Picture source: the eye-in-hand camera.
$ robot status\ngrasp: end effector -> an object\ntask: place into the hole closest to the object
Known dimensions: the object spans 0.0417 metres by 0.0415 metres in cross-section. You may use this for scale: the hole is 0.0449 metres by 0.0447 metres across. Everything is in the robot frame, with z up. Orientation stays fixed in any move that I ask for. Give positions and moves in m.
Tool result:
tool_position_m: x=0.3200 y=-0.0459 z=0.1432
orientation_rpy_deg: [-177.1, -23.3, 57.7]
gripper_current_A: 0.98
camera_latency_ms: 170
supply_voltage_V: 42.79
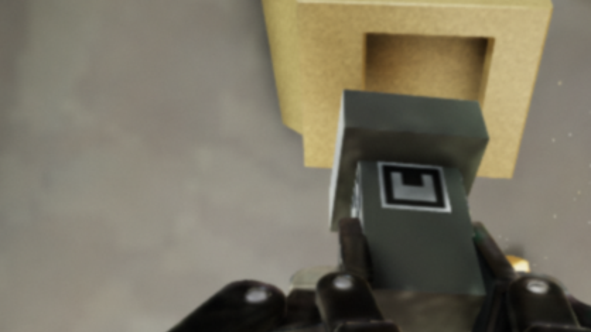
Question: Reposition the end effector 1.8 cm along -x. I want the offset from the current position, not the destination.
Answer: x=-0.0180 y=0.0000 z=0.0000
